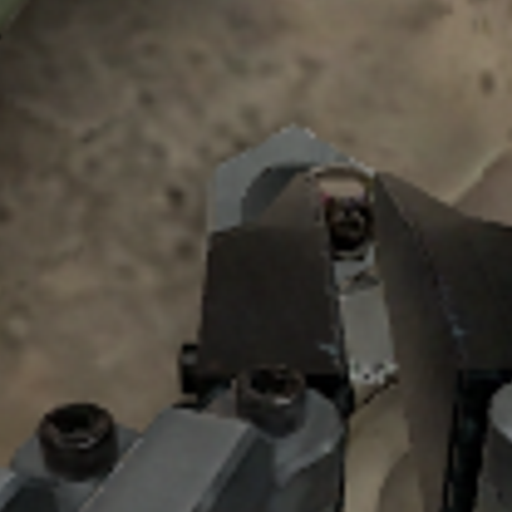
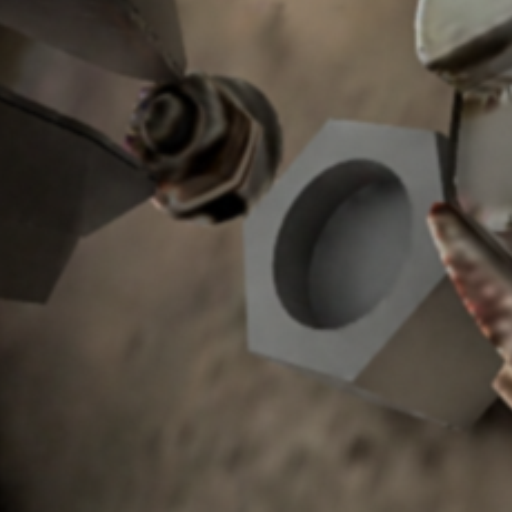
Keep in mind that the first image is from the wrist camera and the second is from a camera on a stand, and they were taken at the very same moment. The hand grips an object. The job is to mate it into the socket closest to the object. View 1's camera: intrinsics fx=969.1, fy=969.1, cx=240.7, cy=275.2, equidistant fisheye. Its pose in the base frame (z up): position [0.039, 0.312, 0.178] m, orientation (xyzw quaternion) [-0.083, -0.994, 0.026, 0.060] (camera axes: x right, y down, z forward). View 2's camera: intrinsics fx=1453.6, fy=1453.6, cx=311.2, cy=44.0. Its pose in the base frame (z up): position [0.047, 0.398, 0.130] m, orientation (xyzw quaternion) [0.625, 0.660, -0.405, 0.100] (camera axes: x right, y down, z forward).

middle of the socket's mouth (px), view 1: [296, 216]
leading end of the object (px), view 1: [335, 211]
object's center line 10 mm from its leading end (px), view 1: [346, 232]
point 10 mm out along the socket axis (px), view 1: [307, 208]
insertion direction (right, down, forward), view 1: [-0.11, 0.06, 0.99]
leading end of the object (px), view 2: [212, 150]
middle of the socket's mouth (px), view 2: [340, 242]
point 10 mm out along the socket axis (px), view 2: [278, 210]
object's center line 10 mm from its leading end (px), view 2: [169, 122]
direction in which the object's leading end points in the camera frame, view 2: [0.31, 0.32, 0.90]
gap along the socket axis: 23 mm
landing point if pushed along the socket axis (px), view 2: [359, 229]
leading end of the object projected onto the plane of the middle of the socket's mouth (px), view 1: [306, 228]
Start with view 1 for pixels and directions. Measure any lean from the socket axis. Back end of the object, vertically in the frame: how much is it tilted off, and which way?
23.9°, down
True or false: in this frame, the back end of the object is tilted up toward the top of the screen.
False
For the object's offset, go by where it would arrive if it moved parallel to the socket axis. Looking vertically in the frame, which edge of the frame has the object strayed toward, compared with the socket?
The bottom edge
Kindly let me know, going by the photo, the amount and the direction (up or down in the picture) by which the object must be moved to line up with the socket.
Up, 2 mm
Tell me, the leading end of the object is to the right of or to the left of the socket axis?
right
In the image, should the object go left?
Yes
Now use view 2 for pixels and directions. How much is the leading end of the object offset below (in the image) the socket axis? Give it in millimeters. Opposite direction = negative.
-2
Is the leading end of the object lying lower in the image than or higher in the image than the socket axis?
higher
